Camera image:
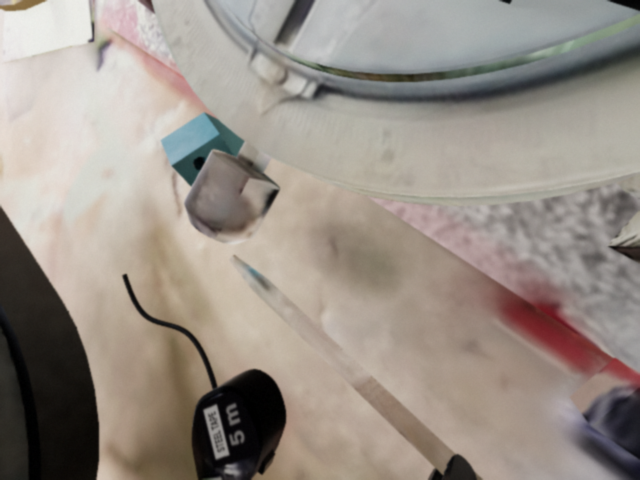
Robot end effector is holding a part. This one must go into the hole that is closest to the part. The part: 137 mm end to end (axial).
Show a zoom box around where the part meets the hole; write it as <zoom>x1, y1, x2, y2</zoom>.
<zoom>100, 140, 330, 370</zoom>
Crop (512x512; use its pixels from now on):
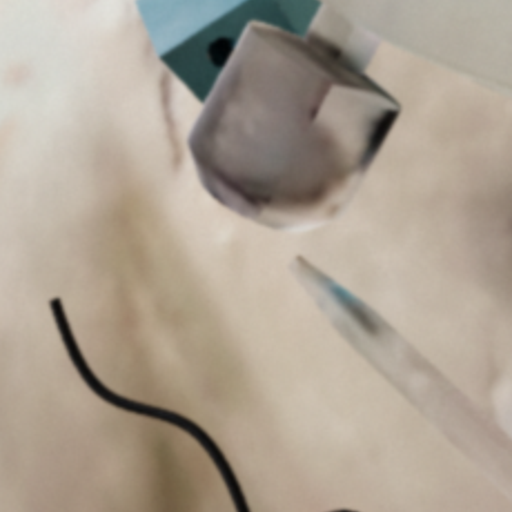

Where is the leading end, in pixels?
[294, 262]

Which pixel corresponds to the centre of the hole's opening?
[224, 52]

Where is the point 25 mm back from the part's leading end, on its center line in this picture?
[372, 336]

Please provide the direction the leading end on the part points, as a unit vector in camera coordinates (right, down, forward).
[-0.74, -0.59, 0.32]

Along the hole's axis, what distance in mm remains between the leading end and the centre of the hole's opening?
80.7 mm

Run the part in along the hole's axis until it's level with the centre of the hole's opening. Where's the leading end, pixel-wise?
[206, 81]

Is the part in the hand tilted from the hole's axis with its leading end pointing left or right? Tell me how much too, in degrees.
17° left

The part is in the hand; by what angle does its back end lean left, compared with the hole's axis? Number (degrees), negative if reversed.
-17

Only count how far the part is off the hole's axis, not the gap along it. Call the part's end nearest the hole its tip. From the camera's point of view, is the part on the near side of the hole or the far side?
The far side.

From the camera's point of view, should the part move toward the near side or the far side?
Toward the near side.

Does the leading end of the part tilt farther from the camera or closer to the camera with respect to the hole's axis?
Closer

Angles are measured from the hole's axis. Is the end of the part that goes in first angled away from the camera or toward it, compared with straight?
toward

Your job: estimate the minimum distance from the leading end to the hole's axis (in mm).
10.2
